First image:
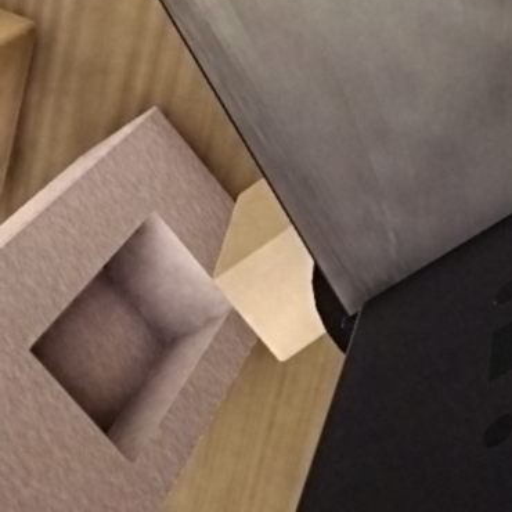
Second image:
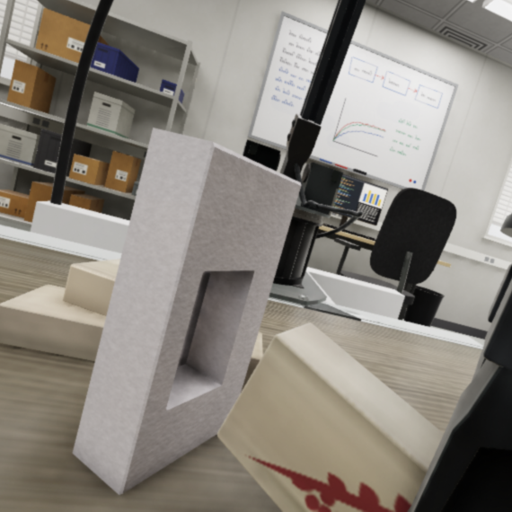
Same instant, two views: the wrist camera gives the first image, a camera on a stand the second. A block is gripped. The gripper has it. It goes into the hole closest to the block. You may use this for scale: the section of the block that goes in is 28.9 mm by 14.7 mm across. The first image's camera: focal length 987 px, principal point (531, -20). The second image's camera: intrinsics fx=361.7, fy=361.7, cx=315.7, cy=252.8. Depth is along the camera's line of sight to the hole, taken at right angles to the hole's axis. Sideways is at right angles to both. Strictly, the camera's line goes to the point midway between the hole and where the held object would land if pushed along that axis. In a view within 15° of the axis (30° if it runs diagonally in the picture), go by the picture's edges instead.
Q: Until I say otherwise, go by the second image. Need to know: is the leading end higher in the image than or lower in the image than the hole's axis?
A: Lower

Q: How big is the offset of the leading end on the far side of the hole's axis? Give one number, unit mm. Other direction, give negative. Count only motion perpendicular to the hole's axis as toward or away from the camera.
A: -1.5

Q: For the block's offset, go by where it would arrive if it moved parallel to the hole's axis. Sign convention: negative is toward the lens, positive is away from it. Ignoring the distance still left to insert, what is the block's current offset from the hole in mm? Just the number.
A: -1.5

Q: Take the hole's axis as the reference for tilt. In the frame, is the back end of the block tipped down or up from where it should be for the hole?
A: down

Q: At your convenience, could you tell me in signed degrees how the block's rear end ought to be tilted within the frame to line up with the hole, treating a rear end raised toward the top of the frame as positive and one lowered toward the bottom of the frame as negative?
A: +15°

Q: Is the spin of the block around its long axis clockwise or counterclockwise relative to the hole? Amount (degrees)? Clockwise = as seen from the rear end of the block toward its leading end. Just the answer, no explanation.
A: Counterclockwise, 3 degrees
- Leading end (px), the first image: (257, 272)
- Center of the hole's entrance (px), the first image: (144, 324)
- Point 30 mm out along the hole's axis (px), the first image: (305, 226)
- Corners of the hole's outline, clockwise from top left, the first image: (154, 209), (234, 305), (132, 465), (28, 349)
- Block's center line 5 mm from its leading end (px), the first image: (286, 252)
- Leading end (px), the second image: (263, 376)
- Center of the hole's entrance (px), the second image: (213, 335)
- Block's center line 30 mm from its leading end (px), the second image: (369, 480)
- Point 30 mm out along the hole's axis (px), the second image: (315, 388)
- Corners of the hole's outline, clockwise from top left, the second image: (203, 271), (254, 270), (221, 385), (165, 411)
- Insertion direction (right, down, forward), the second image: [-0.86, -0.30, 0.41]
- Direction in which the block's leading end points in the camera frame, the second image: [-0.74, -0.55, 0.38]
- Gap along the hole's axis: 18.3 mm
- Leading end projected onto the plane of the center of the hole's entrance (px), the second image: (204, 343)
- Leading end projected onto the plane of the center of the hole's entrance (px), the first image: (162, 330)
